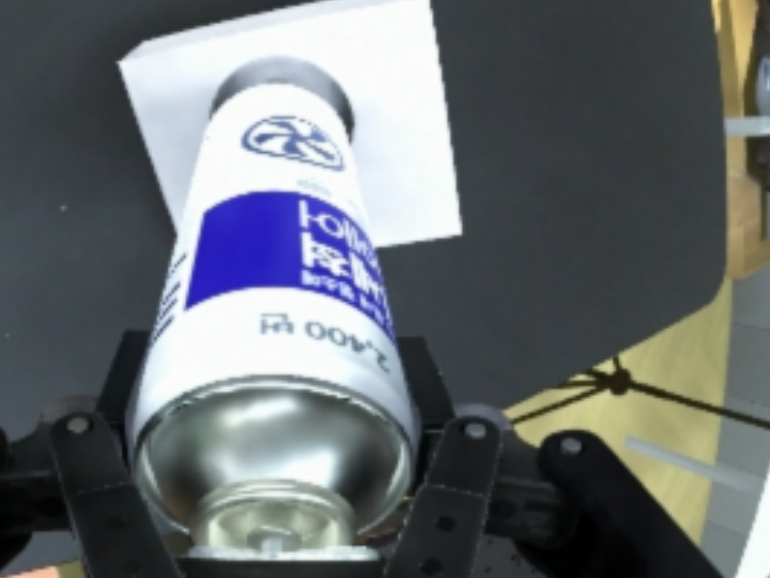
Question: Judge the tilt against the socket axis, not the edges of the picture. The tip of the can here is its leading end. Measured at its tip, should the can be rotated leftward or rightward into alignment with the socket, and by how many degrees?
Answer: Rightward, 6°
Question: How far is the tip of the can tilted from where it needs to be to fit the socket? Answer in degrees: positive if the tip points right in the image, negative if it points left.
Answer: -6°
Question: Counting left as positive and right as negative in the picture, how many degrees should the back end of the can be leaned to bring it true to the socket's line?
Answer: 6°
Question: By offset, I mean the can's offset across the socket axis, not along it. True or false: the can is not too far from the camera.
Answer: False
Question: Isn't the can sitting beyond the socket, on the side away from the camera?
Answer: Yes
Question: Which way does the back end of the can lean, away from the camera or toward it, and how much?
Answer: Toward the camera, 2 degrees.
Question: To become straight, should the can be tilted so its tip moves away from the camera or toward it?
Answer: It should be tilted so its tip moves toward the camera.
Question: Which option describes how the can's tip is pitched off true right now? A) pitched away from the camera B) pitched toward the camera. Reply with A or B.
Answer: A
